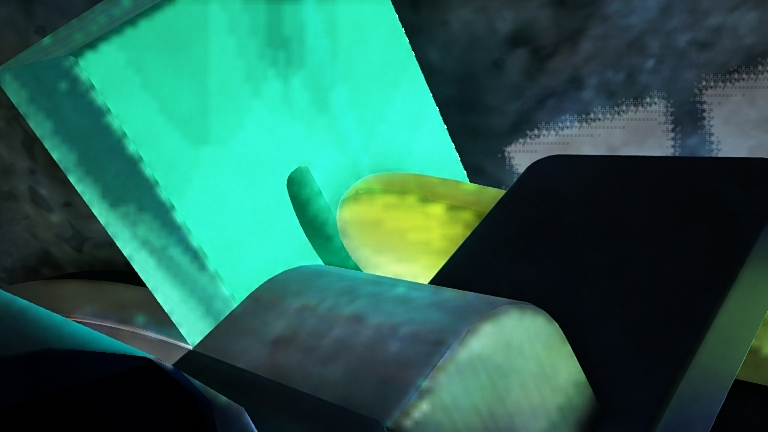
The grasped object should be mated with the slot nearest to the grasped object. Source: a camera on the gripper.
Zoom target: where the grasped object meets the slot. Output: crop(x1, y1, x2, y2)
crop(200, 80, 490, 370)
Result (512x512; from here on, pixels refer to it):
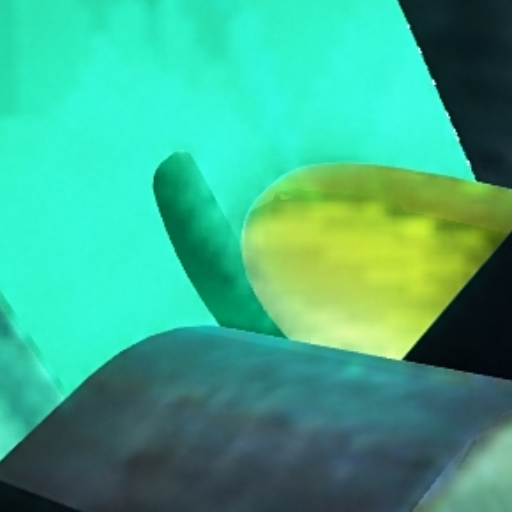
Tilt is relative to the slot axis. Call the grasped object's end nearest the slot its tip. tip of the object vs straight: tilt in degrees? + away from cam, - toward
+2°
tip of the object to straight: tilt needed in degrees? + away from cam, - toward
-2°
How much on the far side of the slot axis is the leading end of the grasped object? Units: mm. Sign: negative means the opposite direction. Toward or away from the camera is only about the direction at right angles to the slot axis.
-5
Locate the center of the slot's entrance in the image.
x=219, y=268
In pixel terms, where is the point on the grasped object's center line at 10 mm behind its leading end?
x=353, y=293
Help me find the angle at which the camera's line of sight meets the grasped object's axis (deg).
37
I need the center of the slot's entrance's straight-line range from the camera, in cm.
11.8 cm
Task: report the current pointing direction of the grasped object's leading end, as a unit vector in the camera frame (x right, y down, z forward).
[-0.62, -0.07, 0.78]
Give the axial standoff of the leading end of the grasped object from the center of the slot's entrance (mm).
14
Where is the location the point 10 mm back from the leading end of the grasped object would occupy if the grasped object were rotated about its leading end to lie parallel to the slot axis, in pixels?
x=357, y=296
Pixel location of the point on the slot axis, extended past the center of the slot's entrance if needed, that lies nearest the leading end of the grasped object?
x=318, y=286
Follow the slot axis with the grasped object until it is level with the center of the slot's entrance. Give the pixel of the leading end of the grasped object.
x=175, y=263
